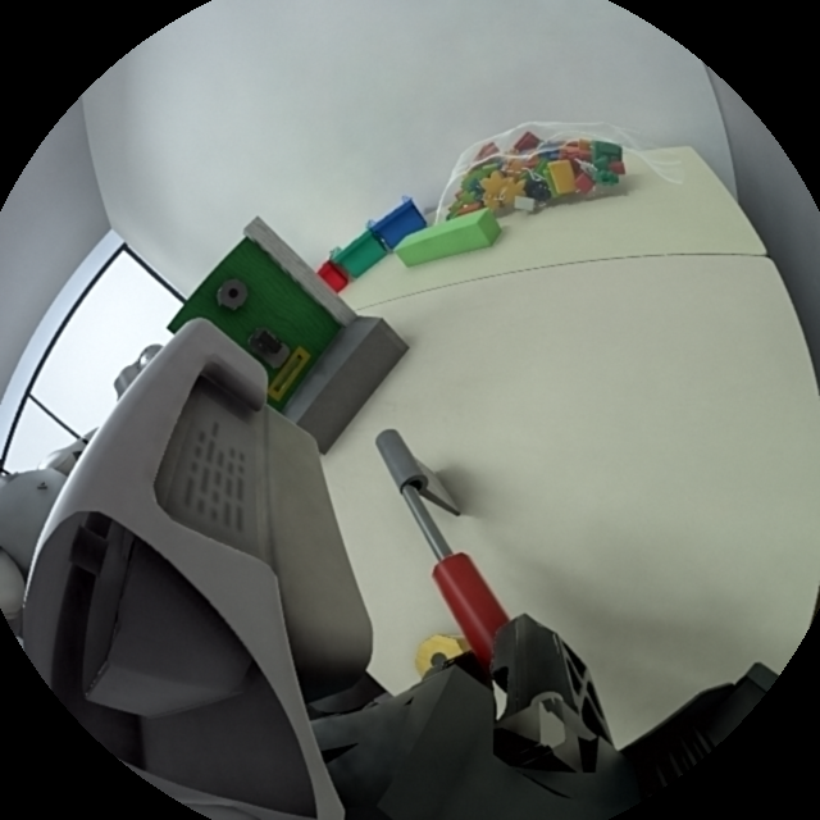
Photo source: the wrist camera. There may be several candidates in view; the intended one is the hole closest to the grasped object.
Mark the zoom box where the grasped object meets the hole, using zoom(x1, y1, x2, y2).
zoom(320, 440, 450, 570)
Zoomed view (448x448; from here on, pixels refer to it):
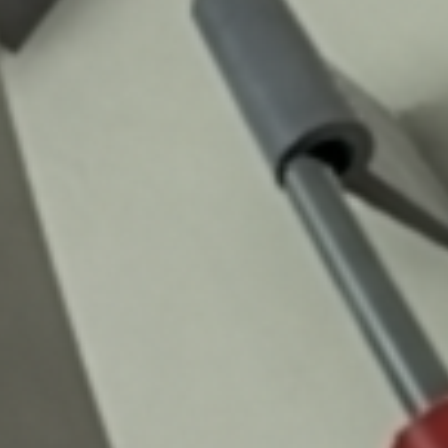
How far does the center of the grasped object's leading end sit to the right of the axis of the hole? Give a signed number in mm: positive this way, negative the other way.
-3.9
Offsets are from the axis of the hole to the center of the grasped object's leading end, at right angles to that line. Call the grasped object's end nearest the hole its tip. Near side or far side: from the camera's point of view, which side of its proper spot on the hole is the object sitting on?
Near side
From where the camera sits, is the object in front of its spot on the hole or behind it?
in front
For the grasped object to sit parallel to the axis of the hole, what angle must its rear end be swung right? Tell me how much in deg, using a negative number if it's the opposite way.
-0.2
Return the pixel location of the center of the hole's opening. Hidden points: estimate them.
(326, 161)
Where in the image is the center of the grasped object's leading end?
(299, 165)
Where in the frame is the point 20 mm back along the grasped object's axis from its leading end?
(351, 259)
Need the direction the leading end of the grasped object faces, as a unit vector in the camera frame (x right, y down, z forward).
[-0.37, -0.48, 0.80]
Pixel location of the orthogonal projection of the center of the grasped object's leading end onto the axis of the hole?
(326, 163)
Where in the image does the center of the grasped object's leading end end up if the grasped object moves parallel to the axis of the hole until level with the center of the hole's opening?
(298, 164)
